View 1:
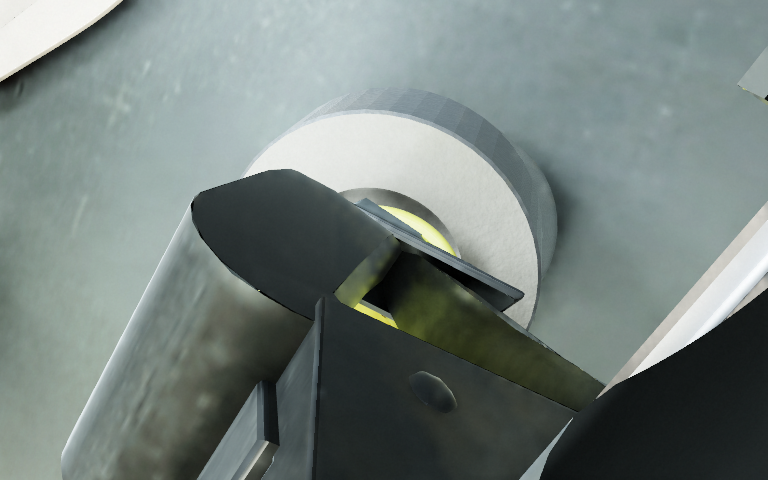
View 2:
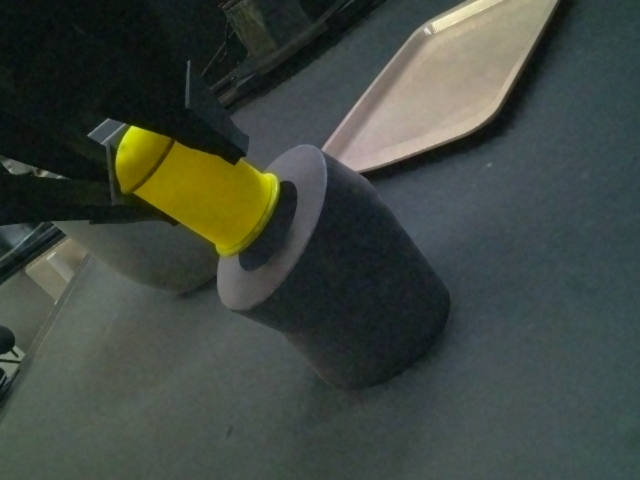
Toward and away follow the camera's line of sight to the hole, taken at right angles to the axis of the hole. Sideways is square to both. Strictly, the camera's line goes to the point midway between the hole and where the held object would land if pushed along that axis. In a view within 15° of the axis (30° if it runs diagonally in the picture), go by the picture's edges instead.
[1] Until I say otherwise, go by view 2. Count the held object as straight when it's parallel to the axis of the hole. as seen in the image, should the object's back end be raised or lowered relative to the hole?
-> it should be lowered.
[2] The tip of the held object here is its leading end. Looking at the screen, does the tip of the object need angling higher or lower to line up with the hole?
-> Higher
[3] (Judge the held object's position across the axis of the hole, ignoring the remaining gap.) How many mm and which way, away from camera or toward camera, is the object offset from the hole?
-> 2.9 mm toward the camera.
